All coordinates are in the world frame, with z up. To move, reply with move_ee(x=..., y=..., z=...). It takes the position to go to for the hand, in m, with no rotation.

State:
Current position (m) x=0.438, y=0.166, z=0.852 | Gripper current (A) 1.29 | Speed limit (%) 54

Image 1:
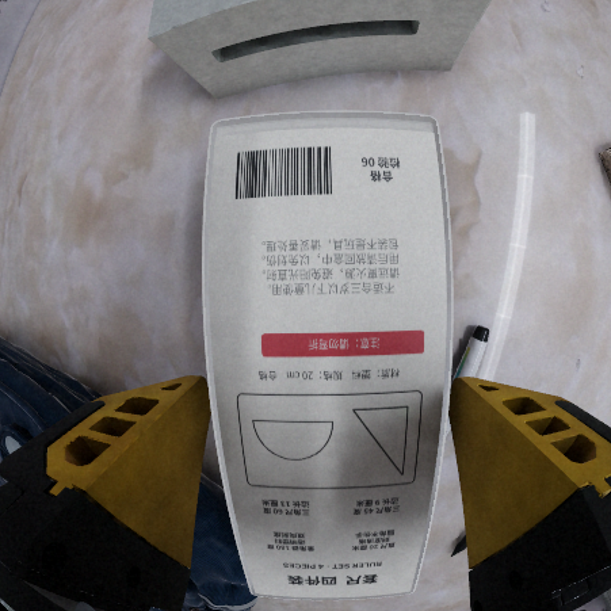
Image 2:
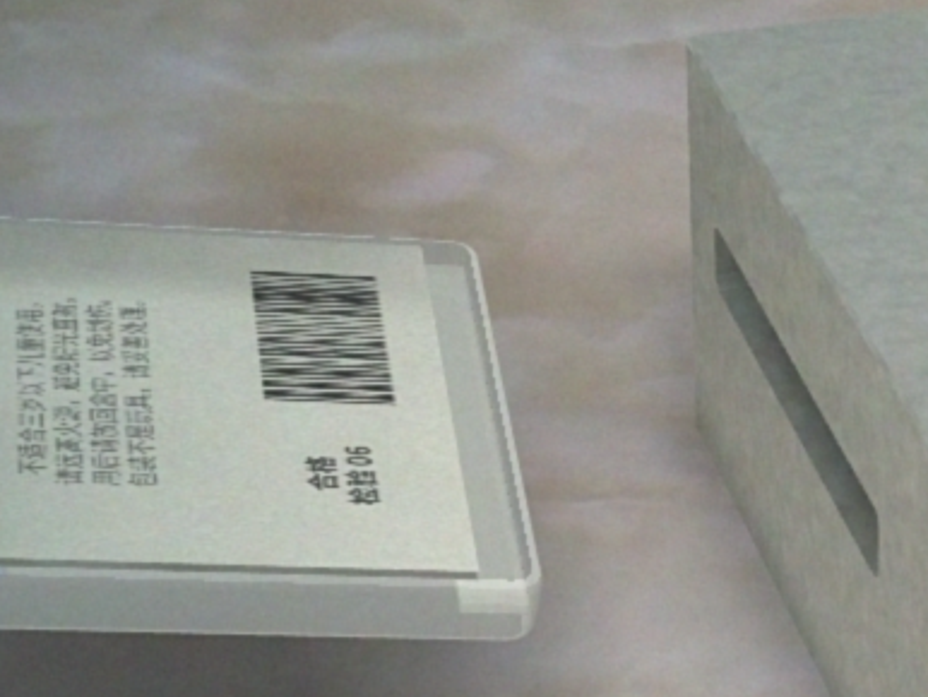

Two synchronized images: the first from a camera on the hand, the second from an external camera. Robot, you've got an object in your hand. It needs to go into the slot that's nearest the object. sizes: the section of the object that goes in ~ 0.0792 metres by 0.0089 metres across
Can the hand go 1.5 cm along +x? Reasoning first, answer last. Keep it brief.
Now at x=0.438, y=0.166, z=0.852
Move by x=0.015, y=0.000, z=0.000
x: 0.438 + 0.015 = 0.453
y: 0.166 + 0.000 = 0.166
z: 0.852 + 0.000 = 0.852
Answer: move_ee(x=0.453, y=0.166, z=0.852)
